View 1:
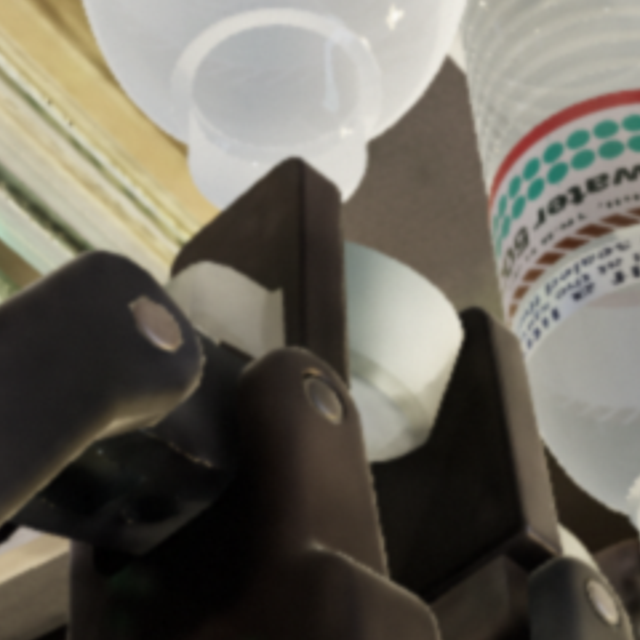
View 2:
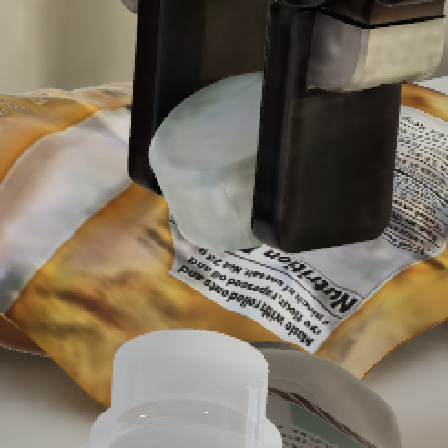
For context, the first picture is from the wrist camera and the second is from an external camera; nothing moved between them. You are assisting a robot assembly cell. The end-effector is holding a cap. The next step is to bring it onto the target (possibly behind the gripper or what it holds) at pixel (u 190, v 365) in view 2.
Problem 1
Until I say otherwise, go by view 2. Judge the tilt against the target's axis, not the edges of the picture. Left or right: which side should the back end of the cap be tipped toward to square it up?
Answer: Right
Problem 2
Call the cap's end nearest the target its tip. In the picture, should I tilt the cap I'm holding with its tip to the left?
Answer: Yes
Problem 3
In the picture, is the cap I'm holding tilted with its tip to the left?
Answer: No
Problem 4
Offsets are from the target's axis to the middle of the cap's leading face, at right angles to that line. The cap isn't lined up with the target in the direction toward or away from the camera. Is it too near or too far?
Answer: Too far
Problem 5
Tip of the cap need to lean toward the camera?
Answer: Yes
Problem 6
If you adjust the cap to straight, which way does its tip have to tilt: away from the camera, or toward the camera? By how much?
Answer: Toward the camera, 10 degrees
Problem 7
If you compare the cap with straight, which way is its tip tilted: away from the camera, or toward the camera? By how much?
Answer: Away from the camera, 10 degrees
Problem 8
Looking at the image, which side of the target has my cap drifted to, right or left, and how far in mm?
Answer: Right, 9.0 mm
